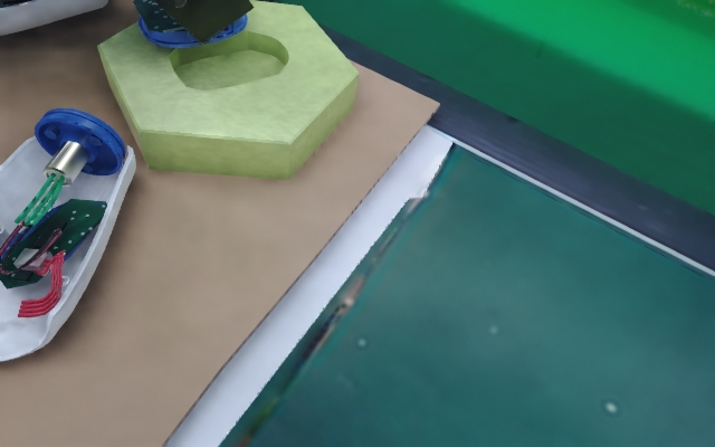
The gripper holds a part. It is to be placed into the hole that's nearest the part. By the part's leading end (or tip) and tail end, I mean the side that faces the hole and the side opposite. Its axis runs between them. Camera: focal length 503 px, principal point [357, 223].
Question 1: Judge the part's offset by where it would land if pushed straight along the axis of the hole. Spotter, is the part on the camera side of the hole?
No
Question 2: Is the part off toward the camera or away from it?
away
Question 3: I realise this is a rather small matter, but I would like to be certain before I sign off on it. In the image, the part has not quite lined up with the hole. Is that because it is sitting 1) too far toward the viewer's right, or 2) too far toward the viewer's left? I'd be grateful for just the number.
2
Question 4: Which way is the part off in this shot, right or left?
It's off to the left.
